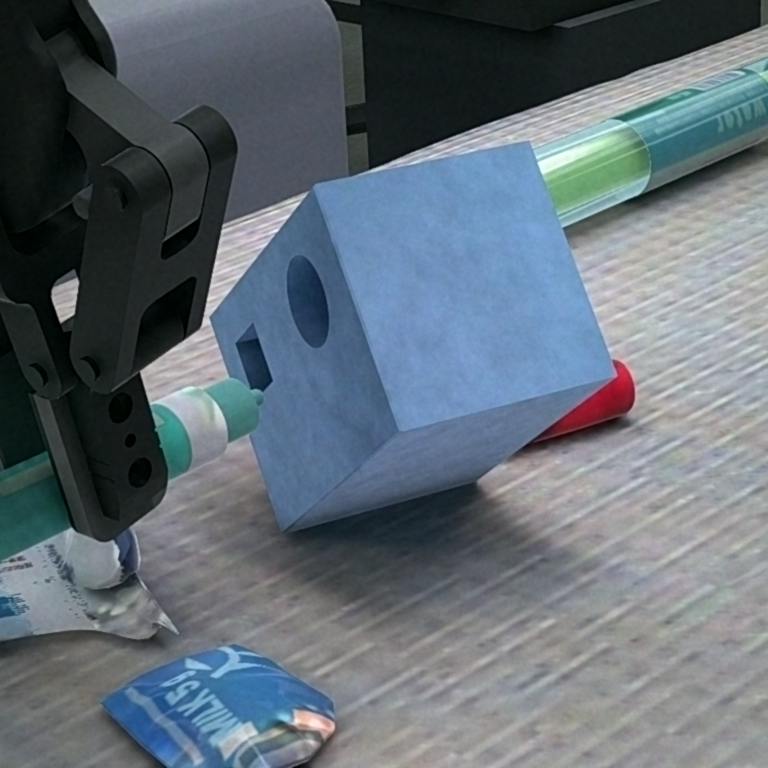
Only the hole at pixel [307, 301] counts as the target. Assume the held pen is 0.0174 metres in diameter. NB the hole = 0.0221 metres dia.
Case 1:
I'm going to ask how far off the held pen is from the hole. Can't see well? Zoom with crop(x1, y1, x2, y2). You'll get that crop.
crop(60, 120, 530, 590)
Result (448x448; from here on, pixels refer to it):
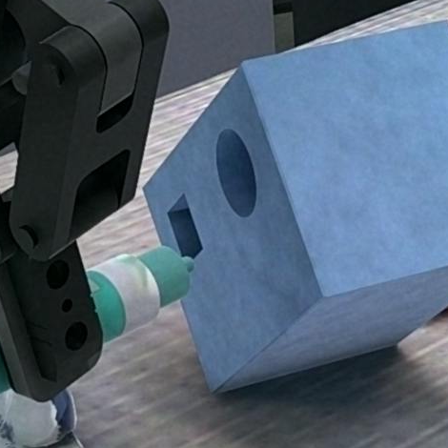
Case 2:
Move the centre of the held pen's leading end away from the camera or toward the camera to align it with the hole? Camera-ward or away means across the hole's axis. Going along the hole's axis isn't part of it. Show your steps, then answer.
Leading end at (192, 262), hole at (235, 173)
Gap along the axis ≈ 18.0 mm
Pushed straight in, it lands at (259, 245)
Its miss has a component of 6.6 px toward the camera
Scale that way ≈ 1.63 px/mm
Offset = 6.6 / 1.63 = 4.0 mm
Answer: away
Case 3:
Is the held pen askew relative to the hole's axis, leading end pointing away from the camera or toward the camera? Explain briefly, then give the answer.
If it were straight, the held pen would be seen about 69° from end-on
It's seen about 51° from end-on
Its back end leans 69 - 51 = 18° toward the camera, so its leading end points away from the camera
Answer: away
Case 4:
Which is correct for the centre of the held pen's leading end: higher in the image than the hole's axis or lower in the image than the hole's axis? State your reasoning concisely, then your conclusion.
Leading end at (192, 262), hole at (235, 173)
Gap along the axis ≈ 18.0 mm
Pushed straight in, it lands at (259, 245)
Its miss has a component of 76.1 px down in the image
Scale that way ≈ 4.13 px/mm
Offset = 76.1 / 4.13 = 18.4 mm
Answer: lower
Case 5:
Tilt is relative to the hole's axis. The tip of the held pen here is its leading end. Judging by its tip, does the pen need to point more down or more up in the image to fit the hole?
down
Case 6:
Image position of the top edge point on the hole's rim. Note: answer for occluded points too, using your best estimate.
(225, 128)
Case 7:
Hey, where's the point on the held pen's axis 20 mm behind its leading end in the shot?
(131, 290)
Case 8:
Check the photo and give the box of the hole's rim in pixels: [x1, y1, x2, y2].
[216, 128, 256, 217]
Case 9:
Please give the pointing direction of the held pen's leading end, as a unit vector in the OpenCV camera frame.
[0.67, -0.32, 0.67]
